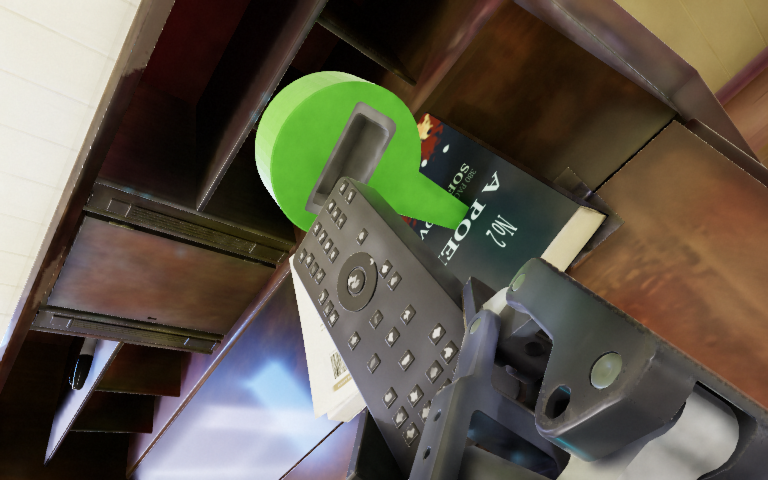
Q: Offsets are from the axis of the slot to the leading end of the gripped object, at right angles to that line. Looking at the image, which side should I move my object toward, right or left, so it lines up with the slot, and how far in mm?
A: Right, 26.8 mm

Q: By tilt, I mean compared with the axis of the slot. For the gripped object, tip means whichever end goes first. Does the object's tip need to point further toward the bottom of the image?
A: Yes

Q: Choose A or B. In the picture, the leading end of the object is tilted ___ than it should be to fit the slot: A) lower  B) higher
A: B

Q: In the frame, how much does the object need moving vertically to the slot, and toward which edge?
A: 16.9 mm, toward the top edge

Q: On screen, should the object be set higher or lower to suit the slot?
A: higher

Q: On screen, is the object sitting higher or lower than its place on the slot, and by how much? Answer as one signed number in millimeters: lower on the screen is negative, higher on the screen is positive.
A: -16.9 mm
